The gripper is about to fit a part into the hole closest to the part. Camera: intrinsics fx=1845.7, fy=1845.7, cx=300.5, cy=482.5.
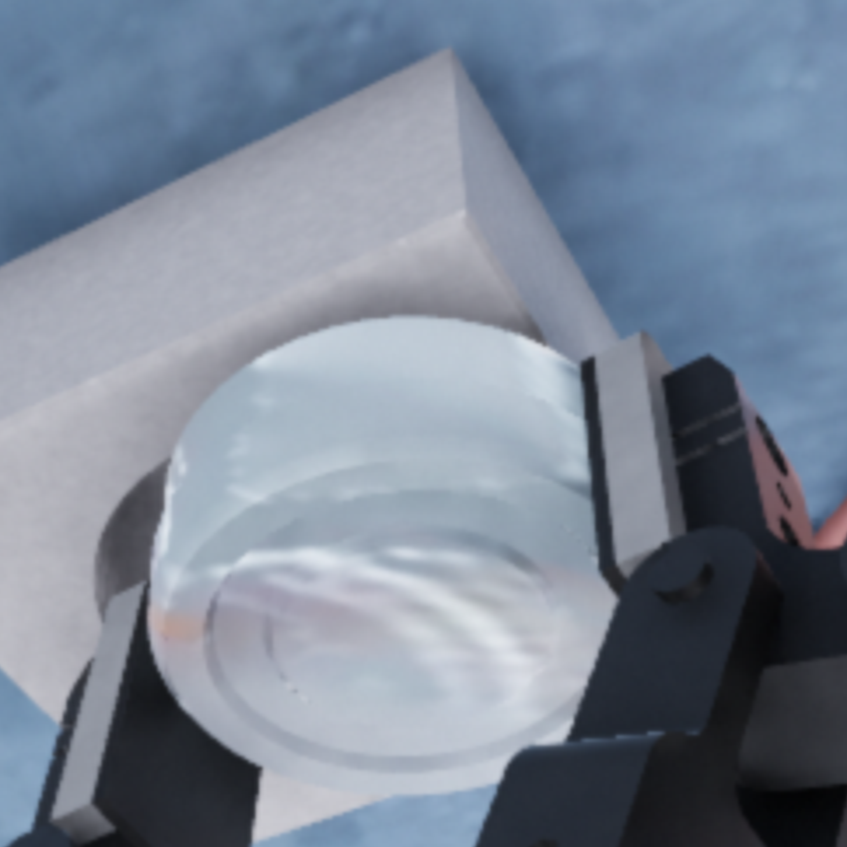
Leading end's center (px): (401, 491)
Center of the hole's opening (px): (324, 591)
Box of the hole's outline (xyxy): [92, 416, 556, 738]
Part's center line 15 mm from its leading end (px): (409, 591)
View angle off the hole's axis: 46°
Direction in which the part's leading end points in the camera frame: [-0.02, -0.69, 0.73]
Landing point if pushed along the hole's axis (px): (400, 477)
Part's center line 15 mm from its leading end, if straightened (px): (405, 591)

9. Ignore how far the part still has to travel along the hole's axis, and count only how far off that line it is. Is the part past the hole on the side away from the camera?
No

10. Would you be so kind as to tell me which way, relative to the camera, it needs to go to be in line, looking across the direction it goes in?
Away from the camera

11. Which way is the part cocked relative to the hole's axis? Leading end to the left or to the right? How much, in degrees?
1° left
